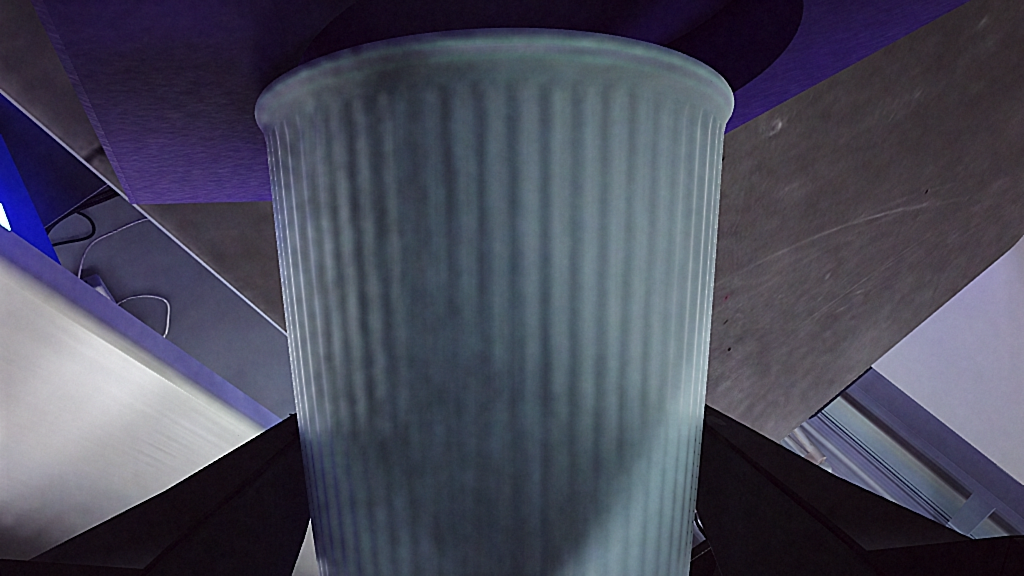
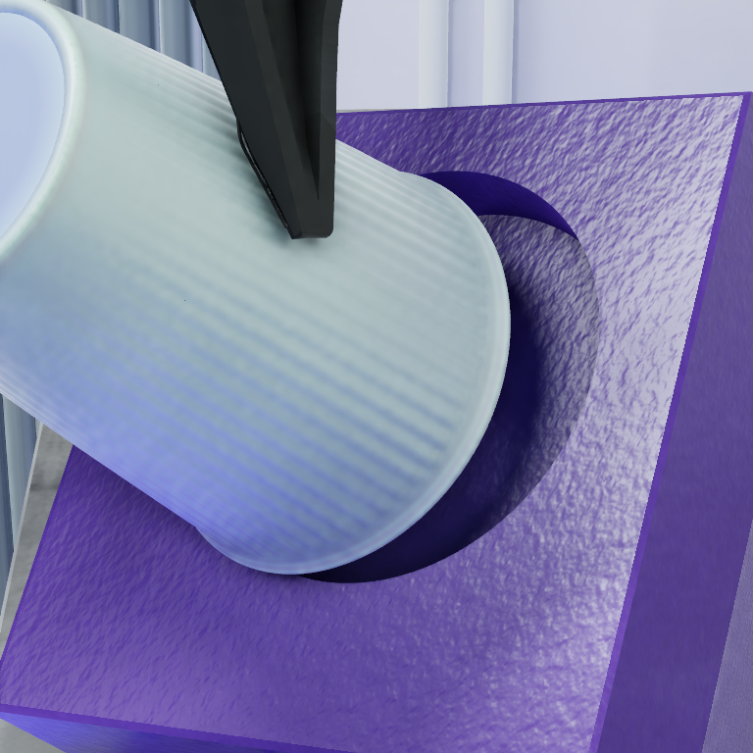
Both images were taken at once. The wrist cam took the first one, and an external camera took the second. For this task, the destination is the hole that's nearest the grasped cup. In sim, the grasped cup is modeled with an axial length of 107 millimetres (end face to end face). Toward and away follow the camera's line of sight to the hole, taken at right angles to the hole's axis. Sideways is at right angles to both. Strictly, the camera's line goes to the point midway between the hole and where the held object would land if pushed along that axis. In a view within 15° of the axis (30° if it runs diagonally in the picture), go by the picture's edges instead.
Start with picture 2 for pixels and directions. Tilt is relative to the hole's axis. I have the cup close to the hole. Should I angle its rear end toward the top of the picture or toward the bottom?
Top

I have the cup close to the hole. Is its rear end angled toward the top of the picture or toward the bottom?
Bottom

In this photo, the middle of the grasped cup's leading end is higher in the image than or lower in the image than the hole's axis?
Lower

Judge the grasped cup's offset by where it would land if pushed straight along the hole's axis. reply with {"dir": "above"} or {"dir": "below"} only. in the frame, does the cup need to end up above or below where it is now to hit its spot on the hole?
{"dir": "above"}

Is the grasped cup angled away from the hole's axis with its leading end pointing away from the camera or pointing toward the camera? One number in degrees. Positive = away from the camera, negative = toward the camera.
0

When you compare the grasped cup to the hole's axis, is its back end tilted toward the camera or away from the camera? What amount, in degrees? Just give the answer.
0°

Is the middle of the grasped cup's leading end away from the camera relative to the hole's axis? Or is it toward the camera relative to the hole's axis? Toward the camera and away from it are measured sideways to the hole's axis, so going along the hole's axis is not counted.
Away

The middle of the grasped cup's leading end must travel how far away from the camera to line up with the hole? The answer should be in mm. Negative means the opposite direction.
-6.2
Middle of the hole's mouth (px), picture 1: (543, 82)
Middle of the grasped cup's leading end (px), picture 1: (493, 120)
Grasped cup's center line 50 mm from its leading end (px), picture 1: (499, 396)
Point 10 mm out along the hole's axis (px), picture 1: (550, 134)
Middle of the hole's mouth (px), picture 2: (393, 369)
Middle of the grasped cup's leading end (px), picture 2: (333, 370)
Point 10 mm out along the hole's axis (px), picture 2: (368, 346)
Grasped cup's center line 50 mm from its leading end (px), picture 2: (171, 274)
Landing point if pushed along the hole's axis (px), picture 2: (349, 383)
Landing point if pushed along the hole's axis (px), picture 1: (489, 88)

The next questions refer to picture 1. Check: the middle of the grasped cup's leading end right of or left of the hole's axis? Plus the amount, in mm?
Left, 10.0 mm

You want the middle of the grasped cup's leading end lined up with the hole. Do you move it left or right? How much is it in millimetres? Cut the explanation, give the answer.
Right, 10.0 mm
